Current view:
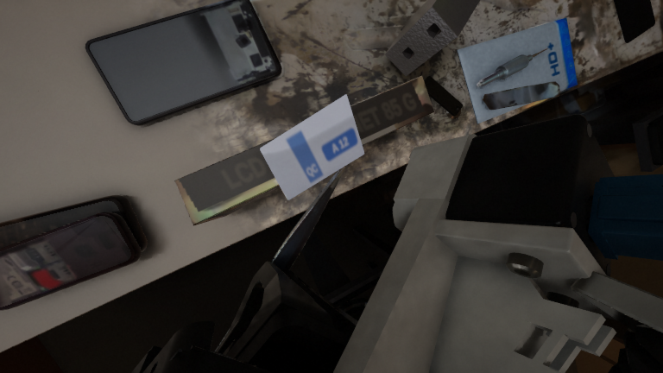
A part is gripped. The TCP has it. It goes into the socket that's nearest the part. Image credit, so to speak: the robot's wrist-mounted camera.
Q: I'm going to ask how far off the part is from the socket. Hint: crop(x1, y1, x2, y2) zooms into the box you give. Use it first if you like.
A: crop(230, 0, 500, 270)
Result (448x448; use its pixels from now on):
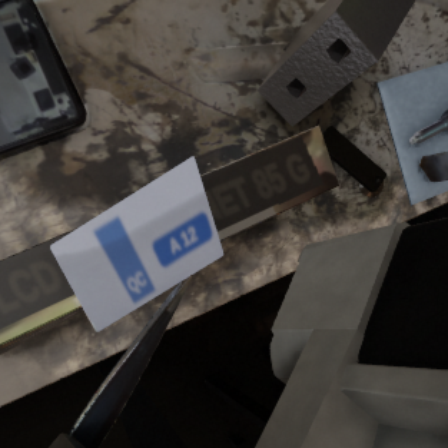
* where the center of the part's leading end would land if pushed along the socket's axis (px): (330, 61)
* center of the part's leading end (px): (188, 275)
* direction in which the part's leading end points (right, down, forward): [0.52, -0.82, 0.24]
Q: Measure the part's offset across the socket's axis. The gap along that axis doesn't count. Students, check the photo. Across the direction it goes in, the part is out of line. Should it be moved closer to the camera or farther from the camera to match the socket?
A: Closer
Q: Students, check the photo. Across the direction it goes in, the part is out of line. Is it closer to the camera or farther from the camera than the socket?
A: Farther
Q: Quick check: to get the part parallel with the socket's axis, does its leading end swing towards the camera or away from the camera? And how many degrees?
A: away, 3.7 deg
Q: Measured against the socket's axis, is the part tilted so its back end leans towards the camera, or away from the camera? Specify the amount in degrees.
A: away, 3.7 deg
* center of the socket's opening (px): (338, 51)
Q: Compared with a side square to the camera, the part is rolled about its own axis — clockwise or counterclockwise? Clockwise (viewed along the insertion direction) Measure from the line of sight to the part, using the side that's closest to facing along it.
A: clockwise
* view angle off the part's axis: 70.9 deg
